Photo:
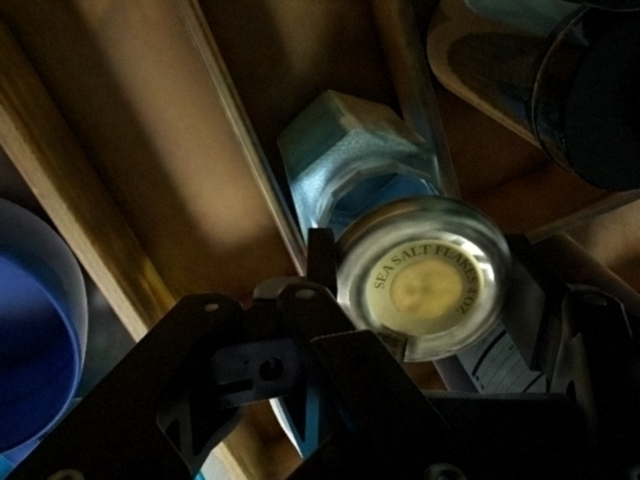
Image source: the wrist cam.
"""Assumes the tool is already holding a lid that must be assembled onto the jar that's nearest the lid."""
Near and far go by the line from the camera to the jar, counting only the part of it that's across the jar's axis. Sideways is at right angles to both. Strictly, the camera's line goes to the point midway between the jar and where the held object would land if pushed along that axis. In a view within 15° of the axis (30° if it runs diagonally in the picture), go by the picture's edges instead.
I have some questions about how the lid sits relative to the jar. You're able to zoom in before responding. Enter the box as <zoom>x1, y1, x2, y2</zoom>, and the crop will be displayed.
<zoom>230, 120, 550, 440</zoom>
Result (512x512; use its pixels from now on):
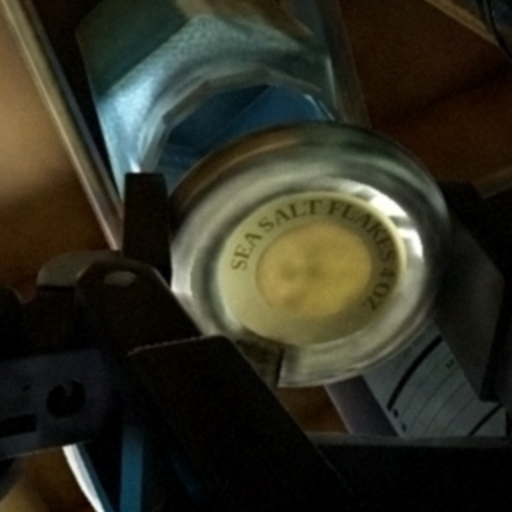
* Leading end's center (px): (299, 252)
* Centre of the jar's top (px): (251, 179)
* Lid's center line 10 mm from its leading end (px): (309, 286)
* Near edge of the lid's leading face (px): (229, 138)
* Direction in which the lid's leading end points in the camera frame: [-0.02, -0.50, 0.87]
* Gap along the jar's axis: 27.4 mm
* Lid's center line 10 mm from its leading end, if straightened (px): (319, 284)

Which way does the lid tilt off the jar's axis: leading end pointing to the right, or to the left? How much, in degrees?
Right, 9°
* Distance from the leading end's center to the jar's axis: 0.4 mm
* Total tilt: 9°
